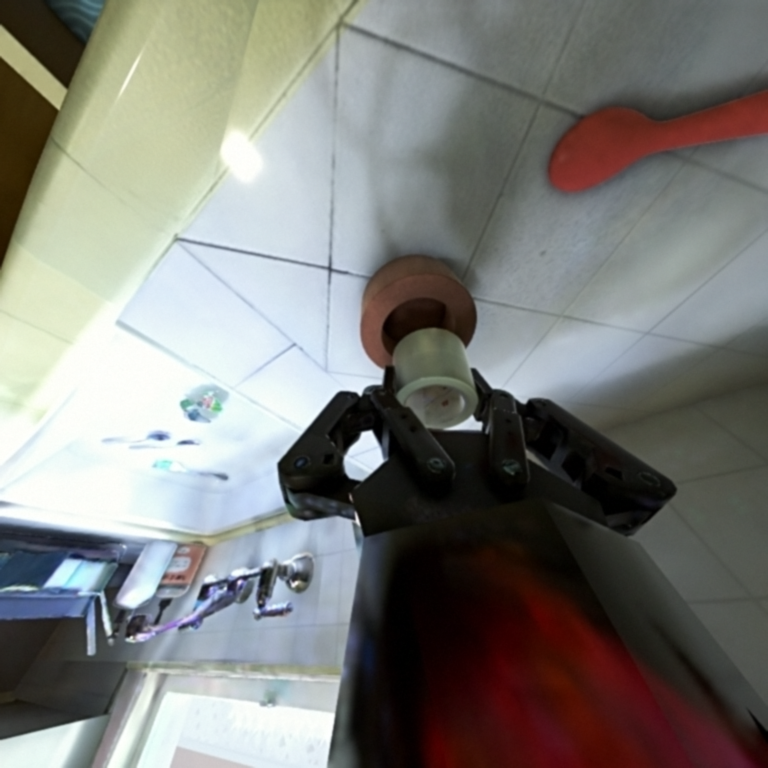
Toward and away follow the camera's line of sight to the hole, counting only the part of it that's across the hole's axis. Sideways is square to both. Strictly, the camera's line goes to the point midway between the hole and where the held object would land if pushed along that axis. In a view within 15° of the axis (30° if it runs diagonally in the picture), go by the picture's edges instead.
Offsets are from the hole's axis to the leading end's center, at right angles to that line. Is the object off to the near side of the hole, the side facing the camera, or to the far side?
far

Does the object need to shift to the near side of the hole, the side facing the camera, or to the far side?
near

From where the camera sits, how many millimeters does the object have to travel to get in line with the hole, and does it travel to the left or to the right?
1.8 mm, to the left

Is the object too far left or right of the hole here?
right

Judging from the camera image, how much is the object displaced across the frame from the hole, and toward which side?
1.8 mm toward the right

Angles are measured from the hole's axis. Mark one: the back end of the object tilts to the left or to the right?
left

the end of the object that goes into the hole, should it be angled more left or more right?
left

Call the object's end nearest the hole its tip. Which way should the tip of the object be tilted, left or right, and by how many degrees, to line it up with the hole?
Left, 7 degrees
